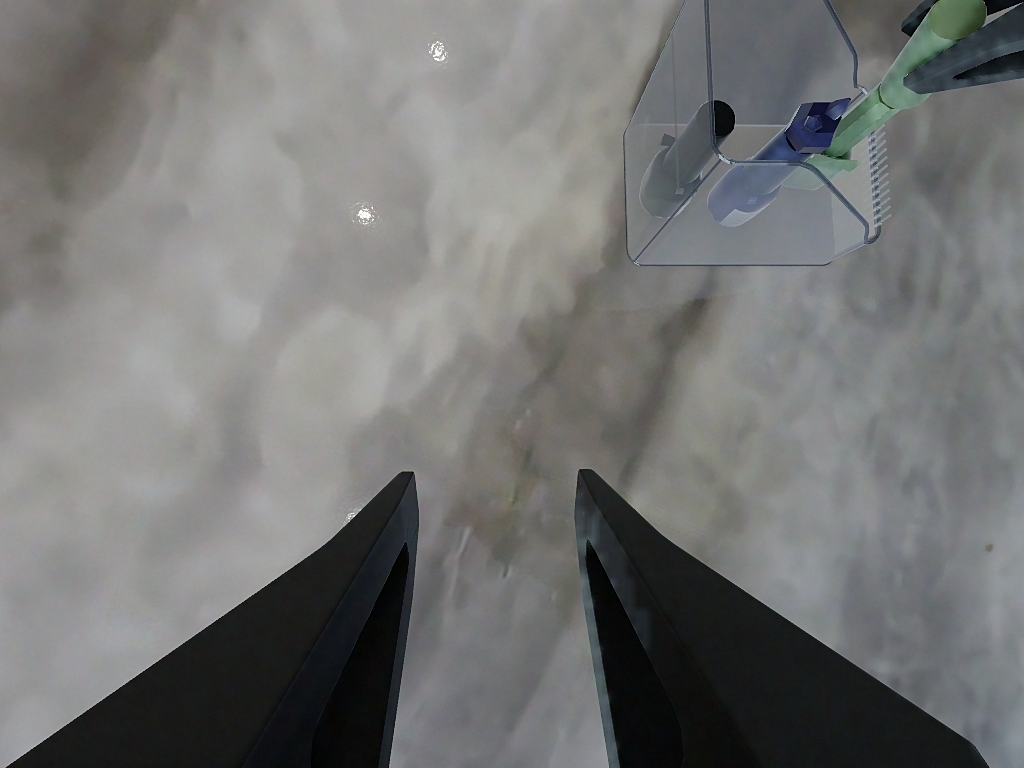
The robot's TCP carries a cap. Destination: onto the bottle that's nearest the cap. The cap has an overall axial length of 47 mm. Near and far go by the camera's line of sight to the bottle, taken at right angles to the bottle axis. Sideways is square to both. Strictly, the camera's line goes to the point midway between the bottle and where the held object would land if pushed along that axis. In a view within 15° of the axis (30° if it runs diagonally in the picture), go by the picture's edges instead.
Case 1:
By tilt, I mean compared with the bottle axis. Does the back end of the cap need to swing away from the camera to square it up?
Yes

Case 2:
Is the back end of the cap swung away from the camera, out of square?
No

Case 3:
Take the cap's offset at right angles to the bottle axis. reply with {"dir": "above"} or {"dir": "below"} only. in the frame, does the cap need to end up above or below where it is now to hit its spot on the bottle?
{"dir": "above"}

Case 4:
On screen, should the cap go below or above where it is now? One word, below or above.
above
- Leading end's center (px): (906, 86)
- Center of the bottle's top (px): (893, 93)
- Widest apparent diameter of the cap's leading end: 56 px
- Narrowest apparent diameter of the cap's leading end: 44 px
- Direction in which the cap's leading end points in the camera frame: [0.31, 0.01, 0.95]
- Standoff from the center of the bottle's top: 7.0 mm
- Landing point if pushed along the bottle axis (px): (894, 96)
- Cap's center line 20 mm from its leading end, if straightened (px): (943, 55)
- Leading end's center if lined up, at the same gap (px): (905, 83)
